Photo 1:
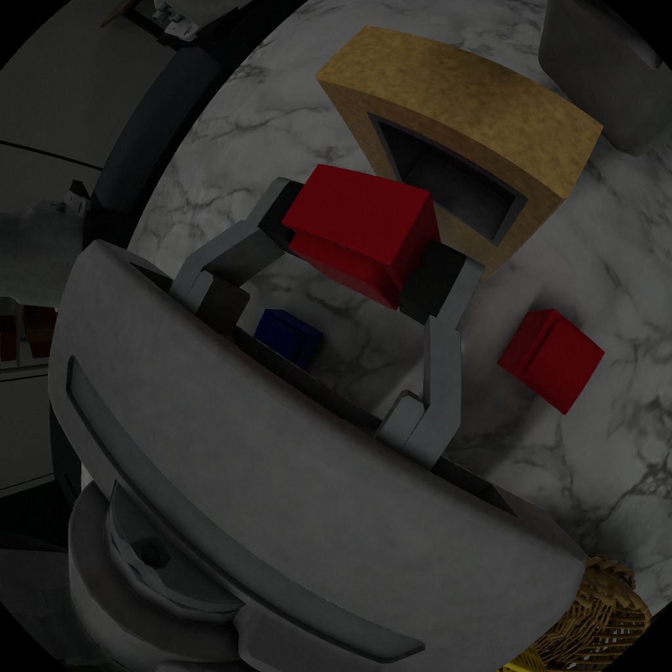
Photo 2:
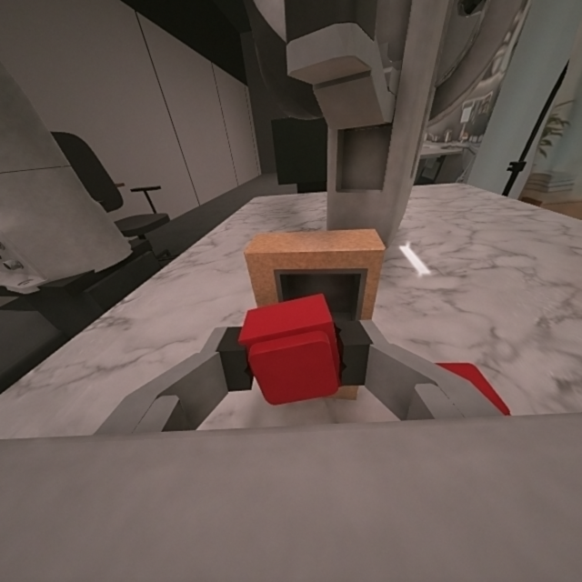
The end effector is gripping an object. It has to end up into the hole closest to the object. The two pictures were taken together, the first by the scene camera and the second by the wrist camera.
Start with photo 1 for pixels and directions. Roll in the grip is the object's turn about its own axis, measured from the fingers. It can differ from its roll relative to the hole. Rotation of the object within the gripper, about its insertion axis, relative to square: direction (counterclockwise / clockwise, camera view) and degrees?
counterclockwise, 10.6°

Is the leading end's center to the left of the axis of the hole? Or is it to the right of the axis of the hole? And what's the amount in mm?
9.1 mm left

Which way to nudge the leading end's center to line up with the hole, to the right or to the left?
right

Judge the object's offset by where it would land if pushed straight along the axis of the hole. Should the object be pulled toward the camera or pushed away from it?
pulled

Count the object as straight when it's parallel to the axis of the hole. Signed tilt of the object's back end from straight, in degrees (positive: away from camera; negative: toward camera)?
-11.5°

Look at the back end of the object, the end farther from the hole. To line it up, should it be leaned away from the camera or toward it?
Away

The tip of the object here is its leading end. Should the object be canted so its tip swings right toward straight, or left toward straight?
Right

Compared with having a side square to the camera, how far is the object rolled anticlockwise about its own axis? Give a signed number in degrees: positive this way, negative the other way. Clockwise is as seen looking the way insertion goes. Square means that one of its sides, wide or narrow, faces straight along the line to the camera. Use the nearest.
+28.6

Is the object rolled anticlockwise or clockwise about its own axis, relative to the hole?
anticlockwise

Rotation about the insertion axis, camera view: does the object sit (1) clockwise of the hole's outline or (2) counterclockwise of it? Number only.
2

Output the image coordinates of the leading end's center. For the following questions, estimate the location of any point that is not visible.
(386, 207)

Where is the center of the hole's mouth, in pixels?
(445, 185)

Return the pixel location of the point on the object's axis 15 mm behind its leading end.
(361, 252)

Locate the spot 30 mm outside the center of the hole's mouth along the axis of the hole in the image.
(378, 276)

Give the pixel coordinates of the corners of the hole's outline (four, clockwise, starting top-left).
(377, 120), (515, 196), (492, 240), (402, 181)

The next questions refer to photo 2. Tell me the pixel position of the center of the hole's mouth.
(319, 305)

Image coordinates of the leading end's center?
(293, 331)

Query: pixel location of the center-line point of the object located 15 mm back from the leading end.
(294, 357)

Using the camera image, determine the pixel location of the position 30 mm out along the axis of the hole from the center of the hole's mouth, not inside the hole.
(317, 359)

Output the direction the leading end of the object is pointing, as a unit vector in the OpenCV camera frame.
[-0.03, -0.45, 0.89]

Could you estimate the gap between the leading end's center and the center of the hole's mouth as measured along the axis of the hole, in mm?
13.1

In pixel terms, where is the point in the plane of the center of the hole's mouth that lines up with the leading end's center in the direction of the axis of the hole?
(296, 312)

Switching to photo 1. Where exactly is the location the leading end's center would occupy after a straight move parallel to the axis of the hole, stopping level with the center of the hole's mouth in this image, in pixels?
(412, 173)
